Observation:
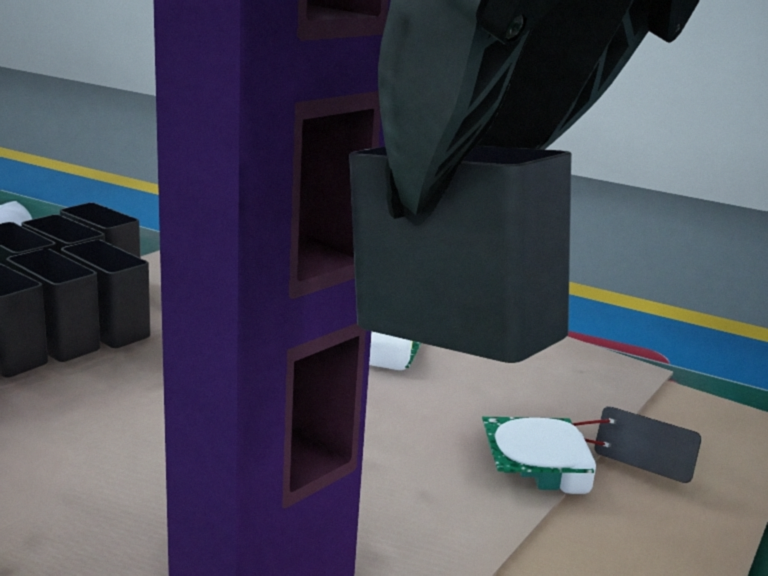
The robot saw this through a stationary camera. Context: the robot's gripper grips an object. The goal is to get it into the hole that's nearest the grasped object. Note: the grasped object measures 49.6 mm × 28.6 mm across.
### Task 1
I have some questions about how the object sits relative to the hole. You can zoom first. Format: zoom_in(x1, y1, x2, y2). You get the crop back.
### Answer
zoom_in(120, 0, 560, 440)
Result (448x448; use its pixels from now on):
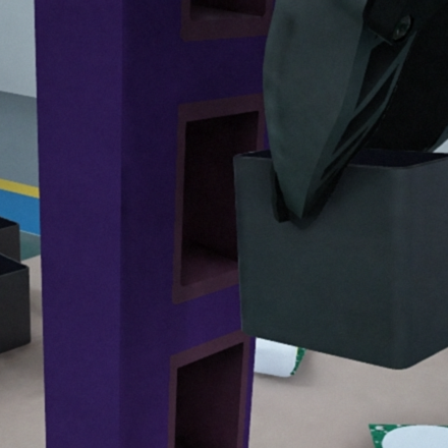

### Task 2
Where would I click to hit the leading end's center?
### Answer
(265, 237)

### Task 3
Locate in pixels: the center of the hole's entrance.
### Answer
(219, 198)

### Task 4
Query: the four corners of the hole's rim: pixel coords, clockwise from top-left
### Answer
(185, 121), (258, 110), (248, 265), (180, 287)

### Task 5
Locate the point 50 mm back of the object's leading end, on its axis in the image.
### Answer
(418, 259)

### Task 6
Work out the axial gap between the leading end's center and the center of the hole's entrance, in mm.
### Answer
30 mm

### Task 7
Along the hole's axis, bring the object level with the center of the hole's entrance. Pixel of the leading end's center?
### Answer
(193, 210)

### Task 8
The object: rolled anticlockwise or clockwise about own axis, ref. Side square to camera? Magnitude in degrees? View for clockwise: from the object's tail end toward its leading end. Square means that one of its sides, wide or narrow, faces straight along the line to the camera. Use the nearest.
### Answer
Anticlockwise, 16 deg

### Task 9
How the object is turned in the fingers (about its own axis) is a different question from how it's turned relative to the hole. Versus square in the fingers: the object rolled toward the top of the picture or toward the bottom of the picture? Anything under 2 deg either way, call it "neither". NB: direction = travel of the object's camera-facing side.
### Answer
neither

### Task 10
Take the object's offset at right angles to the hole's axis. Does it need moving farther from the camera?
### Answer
Yes.

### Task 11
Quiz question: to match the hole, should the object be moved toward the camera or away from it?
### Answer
Away from it

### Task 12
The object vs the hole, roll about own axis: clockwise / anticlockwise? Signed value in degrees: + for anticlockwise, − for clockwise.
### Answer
-1

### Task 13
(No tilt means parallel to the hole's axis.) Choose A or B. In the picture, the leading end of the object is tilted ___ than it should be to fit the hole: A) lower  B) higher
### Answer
A

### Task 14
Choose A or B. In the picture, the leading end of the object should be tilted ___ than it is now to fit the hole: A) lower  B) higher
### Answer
B

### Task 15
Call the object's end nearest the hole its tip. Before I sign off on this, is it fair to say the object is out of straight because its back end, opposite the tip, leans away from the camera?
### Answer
No

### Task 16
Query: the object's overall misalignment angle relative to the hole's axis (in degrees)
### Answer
10 deg
